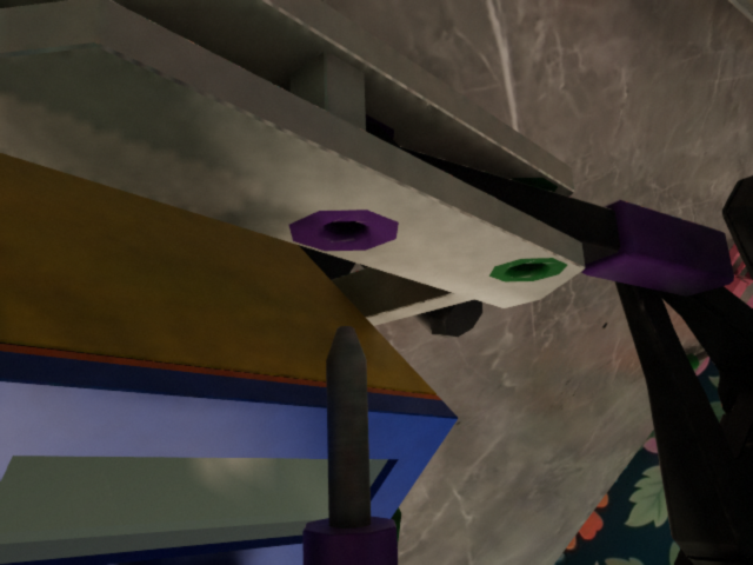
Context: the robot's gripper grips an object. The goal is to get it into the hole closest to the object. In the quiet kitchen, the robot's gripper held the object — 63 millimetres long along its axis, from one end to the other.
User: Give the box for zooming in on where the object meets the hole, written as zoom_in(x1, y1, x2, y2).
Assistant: zoom_in(70, 70, 510, 510)
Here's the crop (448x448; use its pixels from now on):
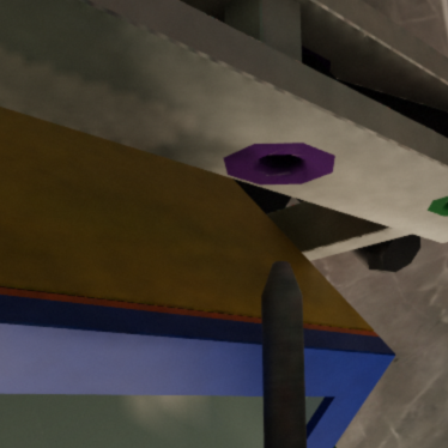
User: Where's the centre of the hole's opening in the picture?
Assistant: [279, 165]
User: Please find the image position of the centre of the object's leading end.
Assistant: [281, 261]
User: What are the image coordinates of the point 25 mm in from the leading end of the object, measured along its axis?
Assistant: [285, 438]
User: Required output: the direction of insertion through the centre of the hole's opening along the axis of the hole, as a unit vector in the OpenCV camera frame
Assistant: [-0.03, -0.95, 0.30]
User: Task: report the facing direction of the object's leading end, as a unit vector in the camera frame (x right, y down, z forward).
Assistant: [-0.03, -0.98, 0.17]
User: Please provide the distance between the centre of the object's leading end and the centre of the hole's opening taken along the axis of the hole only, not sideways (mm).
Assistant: 16.0 mm
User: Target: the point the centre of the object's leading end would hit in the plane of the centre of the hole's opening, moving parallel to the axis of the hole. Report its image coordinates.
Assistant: [279, 161]
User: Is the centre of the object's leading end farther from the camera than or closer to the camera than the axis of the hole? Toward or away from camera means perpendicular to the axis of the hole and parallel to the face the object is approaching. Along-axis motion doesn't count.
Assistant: Closer
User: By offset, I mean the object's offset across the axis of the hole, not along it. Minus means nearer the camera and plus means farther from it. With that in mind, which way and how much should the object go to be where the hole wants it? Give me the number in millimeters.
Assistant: +1.8 mm
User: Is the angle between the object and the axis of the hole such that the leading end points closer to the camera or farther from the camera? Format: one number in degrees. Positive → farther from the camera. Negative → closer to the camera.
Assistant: -8
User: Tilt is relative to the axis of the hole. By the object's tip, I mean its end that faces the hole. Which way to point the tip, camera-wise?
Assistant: Away from the camera.
